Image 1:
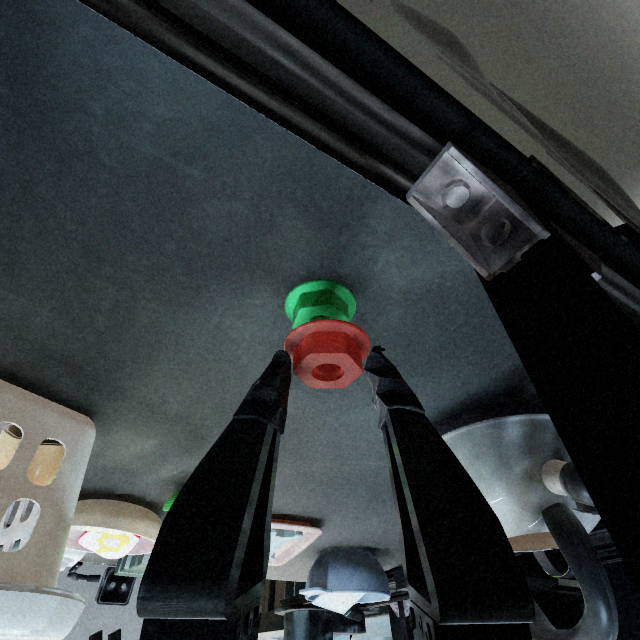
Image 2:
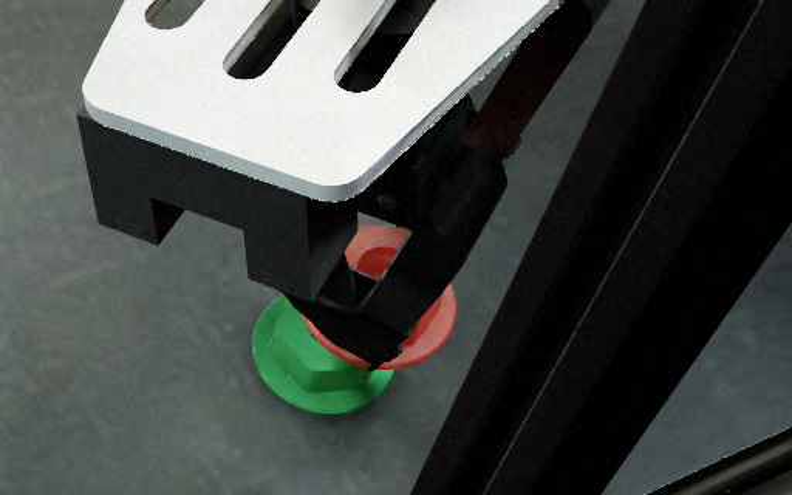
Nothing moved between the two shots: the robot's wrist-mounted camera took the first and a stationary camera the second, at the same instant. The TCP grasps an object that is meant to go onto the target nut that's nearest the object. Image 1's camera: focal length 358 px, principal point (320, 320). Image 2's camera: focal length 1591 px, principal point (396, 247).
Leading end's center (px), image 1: (327, 345)
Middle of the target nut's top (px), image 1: (320, 324)
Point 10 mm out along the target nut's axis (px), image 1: (321, 341)
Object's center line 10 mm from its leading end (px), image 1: (327, 366)
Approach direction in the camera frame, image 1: [-0.01, -0.71, 0.70]
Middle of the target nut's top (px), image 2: (333, 324)
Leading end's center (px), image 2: (377, 304)
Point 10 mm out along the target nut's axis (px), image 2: (340, 300)
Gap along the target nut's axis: 20 mm
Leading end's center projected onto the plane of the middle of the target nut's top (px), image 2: (360, 350)
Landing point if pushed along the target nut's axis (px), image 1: (325, 311)

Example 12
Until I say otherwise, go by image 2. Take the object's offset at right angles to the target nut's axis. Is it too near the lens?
Yes

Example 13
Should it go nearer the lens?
No

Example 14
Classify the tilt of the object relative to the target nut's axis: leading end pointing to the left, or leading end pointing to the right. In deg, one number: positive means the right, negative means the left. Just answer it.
3

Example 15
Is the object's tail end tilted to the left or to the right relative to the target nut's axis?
Left

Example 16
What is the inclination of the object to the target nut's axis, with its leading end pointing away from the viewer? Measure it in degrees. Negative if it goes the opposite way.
-1

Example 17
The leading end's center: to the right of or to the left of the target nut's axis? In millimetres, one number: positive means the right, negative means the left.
8

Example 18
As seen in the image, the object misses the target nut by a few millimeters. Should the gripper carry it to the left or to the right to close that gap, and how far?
To the left, 8 mm

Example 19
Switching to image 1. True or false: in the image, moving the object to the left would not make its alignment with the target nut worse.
True

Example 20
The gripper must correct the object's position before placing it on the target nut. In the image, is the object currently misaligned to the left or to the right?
To the right
